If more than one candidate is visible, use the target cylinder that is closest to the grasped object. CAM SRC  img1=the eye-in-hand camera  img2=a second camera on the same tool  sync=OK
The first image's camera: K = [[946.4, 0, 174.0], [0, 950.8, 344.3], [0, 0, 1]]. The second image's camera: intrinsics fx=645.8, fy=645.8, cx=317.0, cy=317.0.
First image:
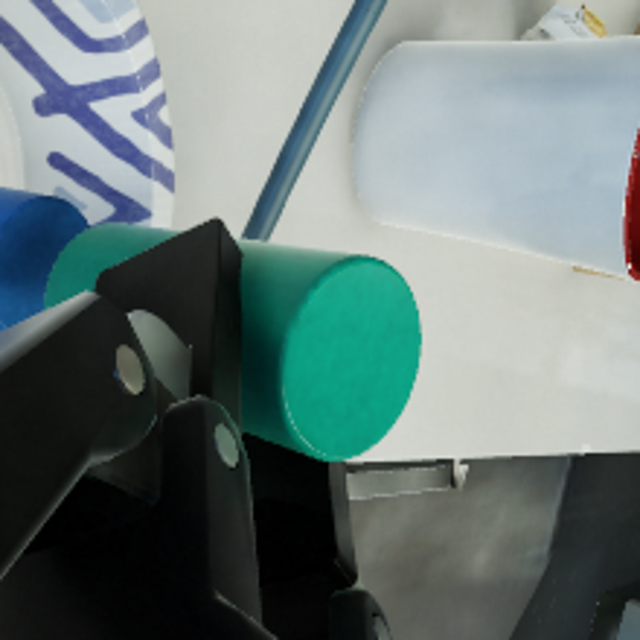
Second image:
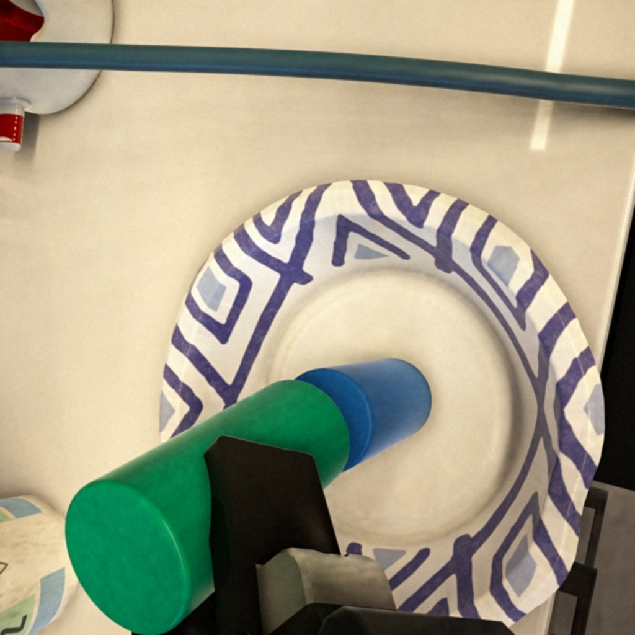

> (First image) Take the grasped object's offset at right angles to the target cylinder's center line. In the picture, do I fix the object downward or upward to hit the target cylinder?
Fix it upward in the picture.
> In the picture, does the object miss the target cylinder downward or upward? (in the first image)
It misses downward in the picture.
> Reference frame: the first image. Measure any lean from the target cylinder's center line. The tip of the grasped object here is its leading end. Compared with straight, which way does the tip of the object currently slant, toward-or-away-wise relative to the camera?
Away from the camera
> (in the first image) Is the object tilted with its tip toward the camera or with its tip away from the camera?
It's tilted 13° with its tip away from the camera.
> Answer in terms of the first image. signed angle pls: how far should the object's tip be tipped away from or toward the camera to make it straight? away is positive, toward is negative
-13°
